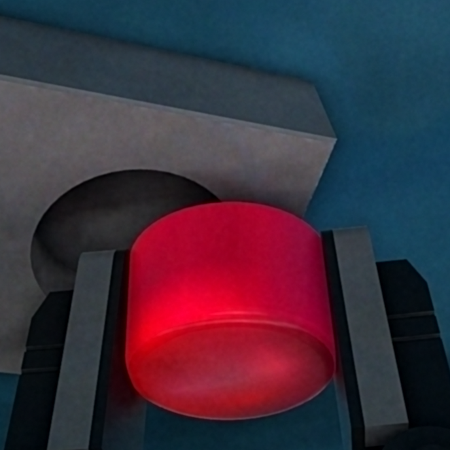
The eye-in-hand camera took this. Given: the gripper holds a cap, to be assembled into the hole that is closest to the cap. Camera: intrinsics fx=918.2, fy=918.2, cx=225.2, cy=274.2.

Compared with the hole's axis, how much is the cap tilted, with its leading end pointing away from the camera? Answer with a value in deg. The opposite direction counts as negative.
-13

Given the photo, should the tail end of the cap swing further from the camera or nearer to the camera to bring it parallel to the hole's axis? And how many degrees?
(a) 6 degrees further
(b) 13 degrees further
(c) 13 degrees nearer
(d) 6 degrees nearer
c

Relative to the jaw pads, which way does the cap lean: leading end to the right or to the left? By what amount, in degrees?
right, 1 degree

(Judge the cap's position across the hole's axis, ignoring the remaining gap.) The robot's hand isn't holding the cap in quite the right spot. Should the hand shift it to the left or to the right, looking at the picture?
It should shift it to the left.

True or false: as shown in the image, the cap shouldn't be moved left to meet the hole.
False

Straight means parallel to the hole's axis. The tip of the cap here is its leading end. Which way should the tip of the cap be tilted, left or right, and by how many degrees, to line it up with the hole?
Left, 8 degrees
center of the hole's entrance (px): x=136, y=255
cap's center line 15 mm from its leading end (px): x=230, y=351
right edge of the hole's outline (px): x=238, y=239
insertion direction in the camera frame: [-0.14, -0.65, 0.75]
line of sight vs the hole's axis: 40 degrees
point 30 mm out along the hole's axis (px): x=152, y=402
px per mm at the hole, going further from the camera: 5.0
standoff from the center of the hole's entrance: 4.5 mm
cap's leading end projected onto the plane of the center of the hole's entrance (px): x=224, y=246
